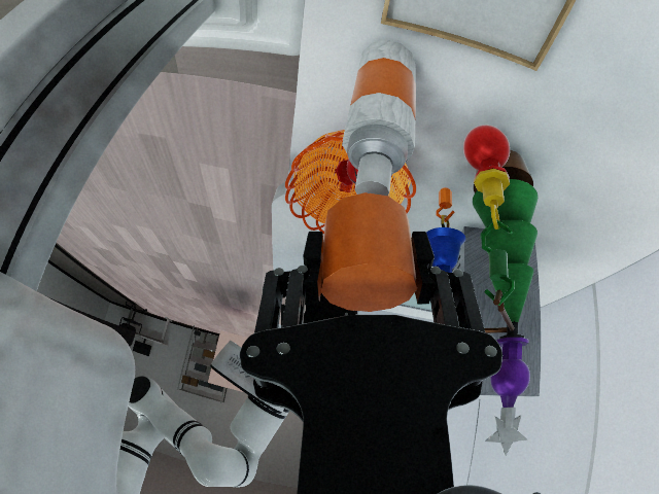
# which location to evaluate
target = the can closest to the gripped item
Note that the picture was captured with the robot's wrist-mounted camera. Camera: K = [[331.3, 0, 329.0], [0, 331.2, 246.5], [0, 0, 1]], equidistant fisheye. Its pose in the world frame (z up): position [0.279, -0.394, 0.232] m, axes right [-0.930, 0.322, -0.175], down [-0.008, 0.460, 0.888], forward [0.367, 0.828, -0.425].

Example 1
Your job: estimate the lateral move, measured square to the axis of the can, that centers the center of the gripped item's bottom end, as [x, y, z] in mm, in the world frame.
[-1.5, -3.2, 0.0]
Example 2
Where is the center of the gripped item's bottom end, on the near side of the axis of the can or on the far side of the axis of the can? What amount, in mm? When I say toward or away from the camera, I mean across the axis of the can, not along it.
Far side, 3.5 mm
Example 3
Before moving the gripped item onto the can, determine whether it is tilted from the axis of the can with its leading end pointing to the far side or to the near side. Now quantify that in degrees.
Far side, 11°
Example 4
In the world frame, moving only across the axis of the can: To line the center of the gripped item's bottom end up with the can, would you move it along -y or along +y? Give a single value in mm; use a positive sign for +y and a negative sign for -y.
-3.2
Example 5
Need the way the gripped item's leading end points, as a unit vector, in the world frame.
[0.19, 0.14, -0.97]
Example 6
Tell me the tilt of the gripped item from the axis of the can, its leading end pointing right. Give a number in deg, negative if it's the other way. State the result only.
-8
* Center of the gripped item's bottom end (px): [366, 222]
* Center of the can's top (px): [371, 191]
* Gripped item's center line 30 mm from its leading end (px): [368, 272]
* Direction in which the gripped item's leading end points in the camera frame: [0.04, -0.80, 0.60]
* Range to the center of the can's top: 17.7 cm
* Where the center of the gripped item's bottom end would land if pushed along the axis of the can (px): [370, 195]
